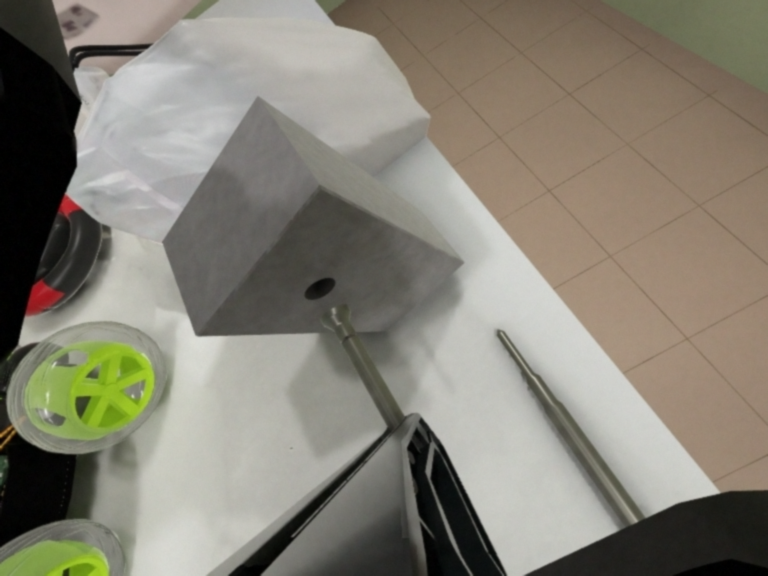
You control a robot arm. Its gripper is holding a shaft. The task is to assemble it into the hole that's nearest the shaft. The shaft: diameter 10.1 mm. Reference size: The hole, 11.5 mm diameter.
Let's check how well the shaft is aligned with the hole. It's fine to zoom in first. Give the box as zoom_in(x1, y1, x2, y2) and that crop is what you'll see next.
zoom_in(260, 260, 470, 470)
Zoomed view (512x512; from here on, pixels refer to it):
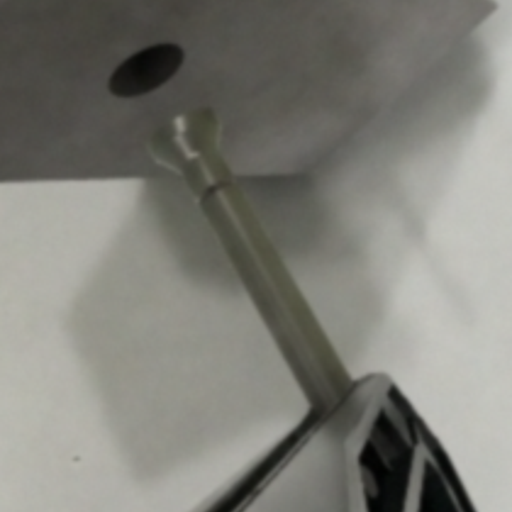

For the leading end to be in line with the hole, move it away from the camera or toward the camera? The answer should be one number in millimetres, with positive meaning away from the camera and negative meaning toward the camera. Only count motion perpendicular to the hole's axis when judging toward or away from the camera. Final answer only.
-0.1

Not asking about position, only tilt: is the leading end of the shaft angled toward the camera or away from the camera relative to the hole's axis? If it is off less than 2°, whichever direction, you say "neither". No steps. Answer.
Toward
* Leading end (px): (179, 125)
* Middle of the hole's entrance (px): (147, 71)
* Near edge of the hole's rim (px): (136, 52)
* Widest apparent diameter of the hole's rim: 83 px
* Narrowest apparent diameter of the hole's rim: 40 px
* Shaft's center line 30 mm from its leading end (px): (293, 325)
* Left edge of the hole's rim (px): (110, 91)
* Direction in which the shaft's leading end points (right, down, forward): [-0.52, -0.81, 0.28]
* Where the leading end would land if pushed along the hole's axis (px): (147, 71)
